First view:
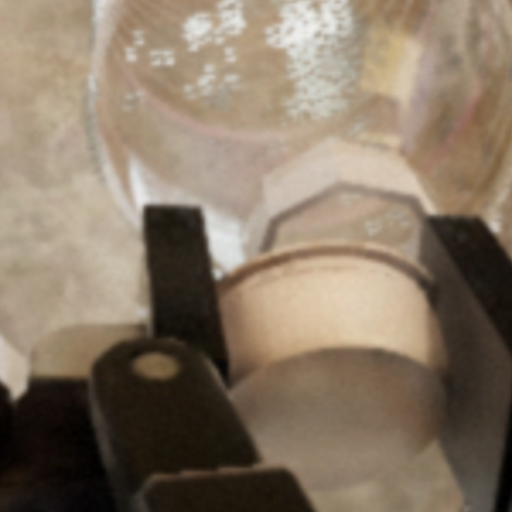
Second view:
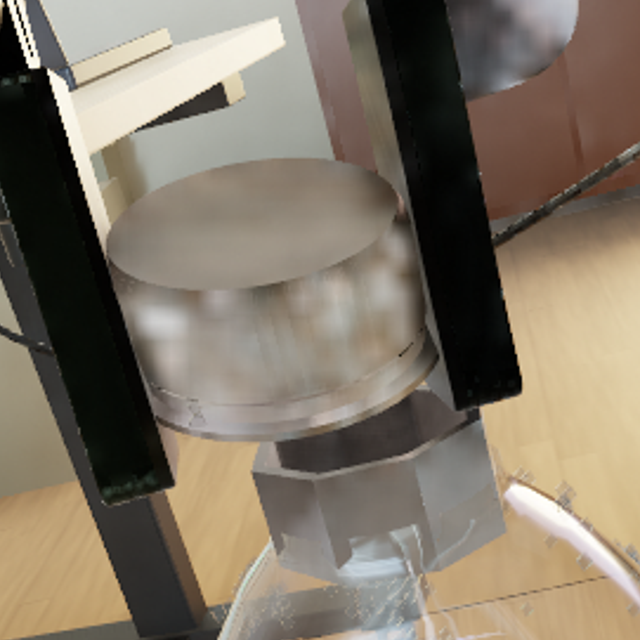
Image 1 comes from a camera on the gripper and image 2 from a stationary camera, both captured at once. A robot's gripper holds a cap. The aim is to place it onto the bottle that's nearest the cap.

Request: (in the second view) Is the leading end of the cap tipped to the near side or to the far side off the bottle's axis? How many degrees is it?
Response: far side, 15°
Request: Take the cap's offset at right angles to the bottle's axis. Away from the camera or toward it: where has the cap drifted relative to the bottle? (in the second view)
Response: Toward it
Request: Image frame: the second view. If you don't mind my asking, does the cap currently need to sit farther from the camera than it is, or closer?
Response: farther
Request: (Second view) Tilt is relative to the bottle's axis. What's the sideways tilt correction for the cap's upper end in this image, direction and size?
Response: Left, 5°
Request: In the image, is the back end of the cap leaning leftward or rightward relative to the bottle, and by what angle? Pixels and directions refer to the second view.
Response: Rightward, 5°
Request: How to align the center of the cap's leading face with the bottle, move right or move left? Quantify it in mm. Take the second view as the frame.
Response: right, 5.7 mm
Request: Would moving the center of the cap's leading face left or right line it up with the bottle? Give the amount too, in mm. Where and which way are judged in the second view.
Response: right, 5.7 mm
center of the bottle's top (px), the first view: (350, 269)
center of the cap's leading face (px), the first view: (311, 327)
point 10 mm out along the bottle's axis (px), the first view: (363, 314)
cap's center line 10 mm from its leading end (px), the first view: (327, 395)
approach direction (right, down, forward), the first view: [-0.01, -0.44, 0.90]
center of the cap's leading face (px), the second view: (285, 356)
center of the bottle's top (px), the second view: (365, 429)
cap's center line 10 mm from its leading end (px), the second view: (268, 260)
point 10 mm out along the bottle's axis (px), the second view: (340, 333)
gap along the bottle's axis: 9.9 mm
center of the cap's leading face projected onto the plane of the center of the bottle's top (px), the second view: (312, 451)
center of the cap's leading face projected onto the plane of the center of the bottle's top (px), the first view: (301, 281)
